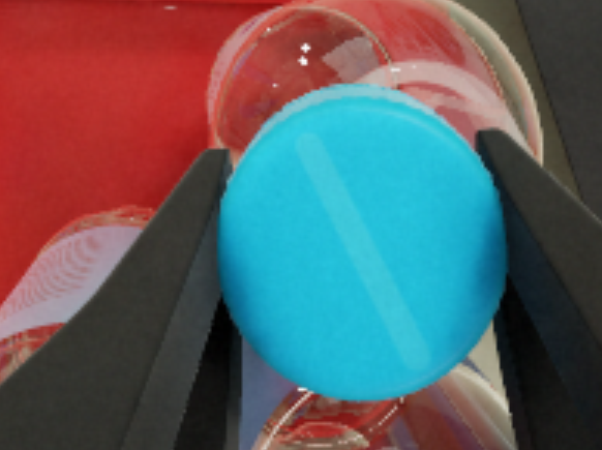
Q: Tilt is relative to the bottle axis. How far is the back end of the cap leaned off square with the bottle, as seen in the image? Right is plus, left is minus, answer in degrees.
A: -8°

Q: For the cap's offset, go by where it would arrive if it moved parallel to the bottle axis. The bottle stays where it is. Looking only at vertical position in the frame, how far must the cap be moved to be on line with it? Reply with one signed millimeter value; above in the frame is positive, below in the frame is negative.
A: +1.1 mm

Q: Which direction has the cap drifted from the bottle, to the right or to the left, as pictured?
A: It has drifted to the left.
